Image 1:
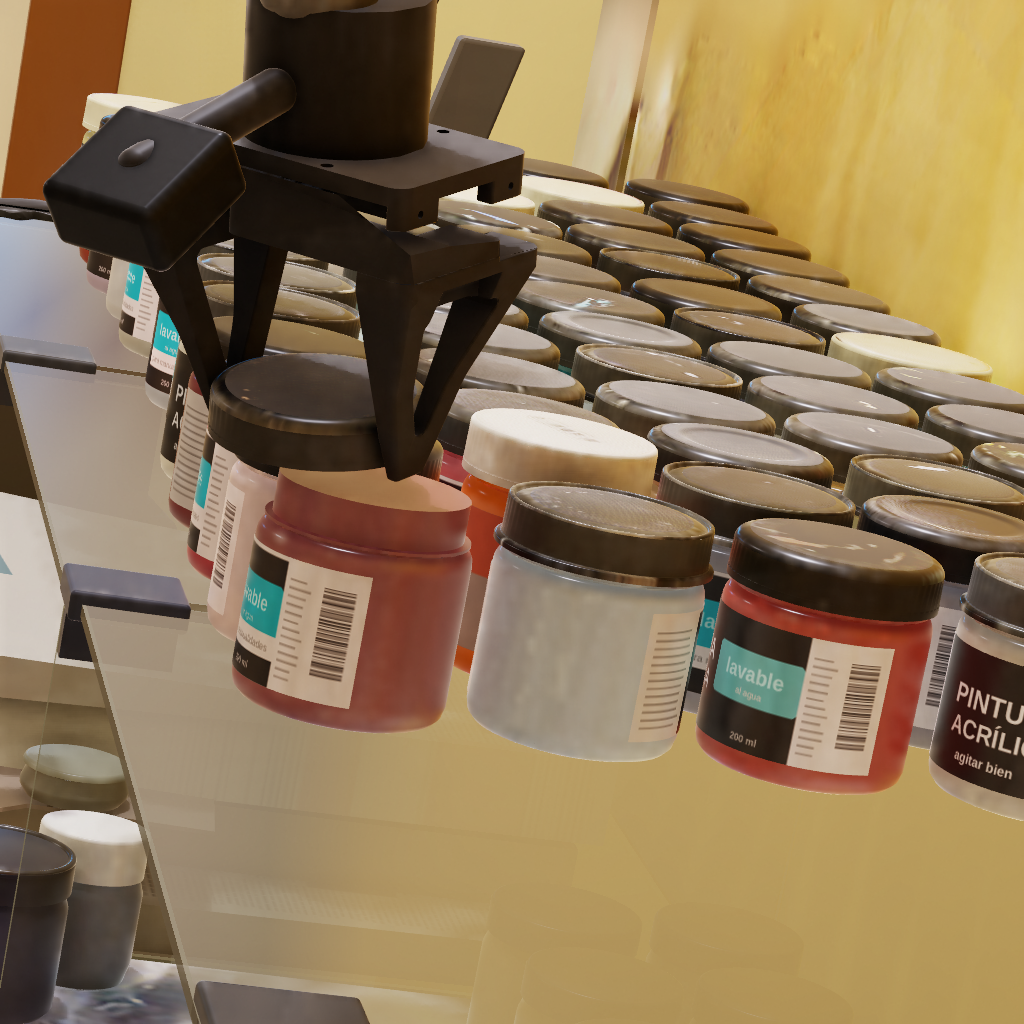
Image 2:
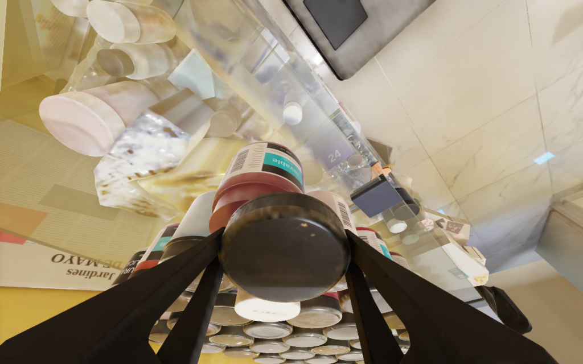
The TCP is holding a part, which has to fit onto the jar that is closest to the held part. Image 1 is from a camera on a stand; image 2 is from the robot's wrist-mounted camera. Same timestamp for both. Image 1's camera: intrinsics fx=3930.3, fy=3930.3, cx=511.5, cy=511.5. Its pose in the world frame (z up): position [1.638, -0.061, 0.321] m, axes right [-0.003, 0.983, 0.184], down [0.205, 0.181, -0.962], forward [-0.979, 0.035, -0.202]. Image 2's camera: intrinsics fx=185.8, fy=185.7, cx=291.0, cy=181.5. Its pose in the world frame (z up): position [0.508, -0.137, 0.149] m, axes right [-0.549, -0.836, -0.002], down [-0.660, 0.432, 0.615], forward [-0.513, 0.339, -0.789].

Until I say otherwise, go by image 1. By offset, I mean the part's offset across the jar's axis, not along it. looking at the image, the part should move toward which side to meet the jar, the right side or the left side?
the right side
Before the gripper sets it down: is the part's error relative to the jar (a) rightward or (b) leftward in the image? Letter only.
b
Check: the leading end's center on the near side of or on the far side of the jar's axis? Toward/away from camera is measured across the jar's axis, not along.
far side
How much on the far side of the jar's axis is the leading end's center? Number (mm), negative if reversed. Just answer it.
4.4
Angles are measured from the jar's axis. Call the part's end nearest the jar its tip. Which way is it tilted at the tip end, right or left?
right
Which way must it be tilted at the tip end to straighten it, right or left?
left
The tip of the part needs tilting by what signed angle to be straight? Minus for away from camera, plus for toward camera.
+10°
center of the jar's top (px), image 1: [375, 485]
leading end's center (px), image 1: [318, 431]
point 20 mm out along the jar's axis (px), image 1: [387, 423]
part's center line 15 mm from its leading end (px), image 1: [321, 386]
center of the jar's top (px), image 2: [256, 233]
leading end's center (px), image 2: [285, 243]
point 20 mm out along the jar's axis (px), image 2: [251, 262]
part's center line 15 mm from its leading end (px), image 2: [284, 265]
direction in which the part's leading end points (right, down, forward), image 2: [0.00, -0.44, 0.90]
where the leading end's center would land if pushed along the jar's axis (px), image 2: [285, 226]
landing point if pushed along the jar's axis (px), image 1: [311, 470]
